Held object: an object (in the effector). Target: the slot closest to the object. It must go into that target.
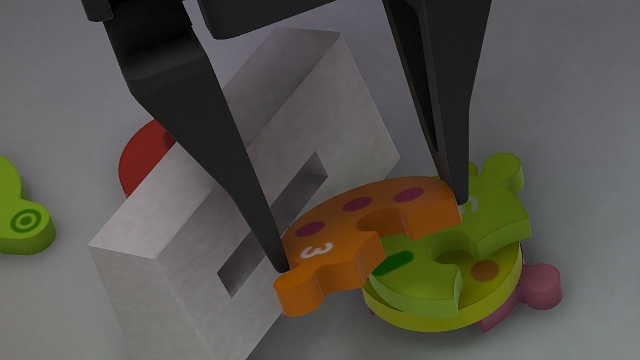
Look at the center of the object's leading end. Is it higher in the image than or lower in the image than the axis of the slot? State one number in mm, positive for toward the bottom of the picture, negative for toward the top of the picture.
-0.4
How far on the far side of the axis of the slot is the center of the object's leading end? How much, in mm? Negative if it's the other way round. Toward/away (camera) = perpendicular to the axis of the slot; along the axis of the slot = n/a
0.2
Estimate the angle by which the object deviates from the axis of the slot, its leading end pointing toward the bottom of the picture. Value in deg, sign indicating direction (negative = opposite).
4
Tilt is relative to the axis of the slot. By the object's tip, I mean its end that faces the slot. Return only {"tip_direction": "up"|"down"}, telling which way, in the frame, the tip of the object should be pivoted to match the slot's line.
{"tip_direction": "up"}
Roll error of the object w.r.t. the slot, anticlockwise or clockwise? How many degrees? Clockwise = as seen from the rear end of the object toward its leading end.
Clockwise, 14°
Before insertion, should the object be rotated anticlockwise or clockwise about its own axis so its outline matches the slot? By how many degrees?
Anticlockwise, 14°
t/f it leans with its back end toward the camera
true
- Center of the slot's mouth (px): [274, 223]
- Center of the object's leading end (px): [307, 227]
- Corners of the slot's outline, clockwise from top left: [315, 150], [328, 176], [231, 298], [216, 273]
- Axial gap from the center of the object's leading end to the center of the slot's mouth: 12.2 mm
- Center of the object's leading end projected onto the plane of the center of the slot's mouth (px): [274, 221]
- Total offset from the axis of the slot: 0.5 mm
